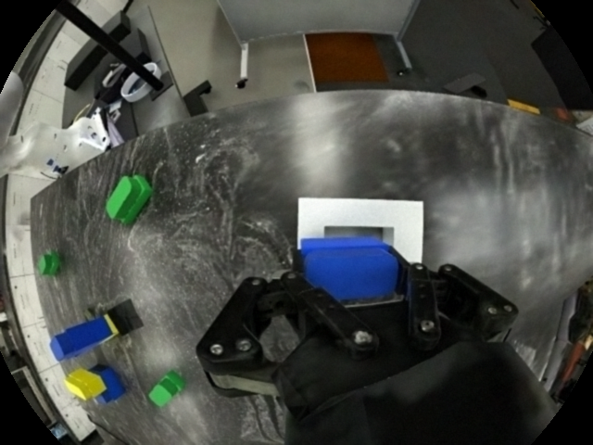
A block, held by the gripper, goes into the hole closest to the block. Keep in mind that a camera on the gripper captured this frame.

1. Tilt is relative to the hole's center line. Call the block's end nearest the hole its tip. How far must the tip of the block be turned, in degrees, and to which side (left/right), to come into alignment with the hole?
5 degrees, right
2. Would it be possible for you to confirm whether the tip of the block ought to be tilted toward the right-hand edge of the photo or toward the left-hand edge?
It ought to be tilted toward the right-hand edge.
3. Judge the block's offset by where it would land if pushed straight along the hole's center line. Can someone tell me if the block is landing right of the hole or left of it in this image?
It's landing left of it.
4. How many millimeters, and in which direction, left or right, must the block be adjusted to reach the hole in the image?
20.6 mm, right
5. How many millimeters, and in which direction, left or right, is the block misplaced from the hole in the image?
20.6 mm, left
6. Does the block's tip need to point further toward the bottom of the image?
Yes
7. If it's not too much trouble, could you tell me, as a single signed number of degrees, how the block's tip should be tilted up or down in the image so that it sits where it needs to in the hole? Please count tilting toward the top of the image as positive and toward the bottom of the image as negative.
-7°
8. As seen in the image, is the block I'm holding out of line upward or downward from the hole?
downward
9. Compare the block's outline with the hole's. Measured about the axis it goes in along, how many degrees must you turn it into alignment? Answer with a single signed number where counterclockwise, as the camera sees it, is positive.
-2 degrees
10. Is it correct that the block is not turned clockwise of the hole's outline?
Yes
